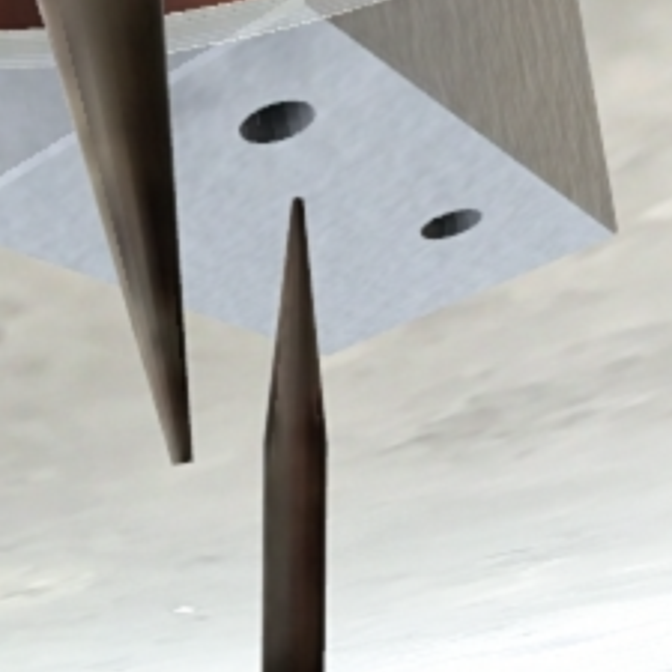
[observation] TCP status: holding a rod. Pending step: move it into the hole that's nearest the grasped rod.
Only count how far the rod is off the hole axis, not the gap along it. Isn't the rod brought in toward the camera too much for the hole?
Yes
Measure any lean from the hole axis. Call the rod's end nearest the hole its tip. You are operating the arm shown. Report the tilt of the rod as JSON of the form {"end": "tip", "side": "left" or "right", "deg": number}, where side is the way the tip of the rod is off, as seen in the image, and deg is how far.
{"end": "tip", "side": "right", "deg": 11}
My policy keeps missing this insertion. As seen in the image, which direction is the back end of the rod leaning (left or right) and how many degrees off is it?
Left, 11 degrees
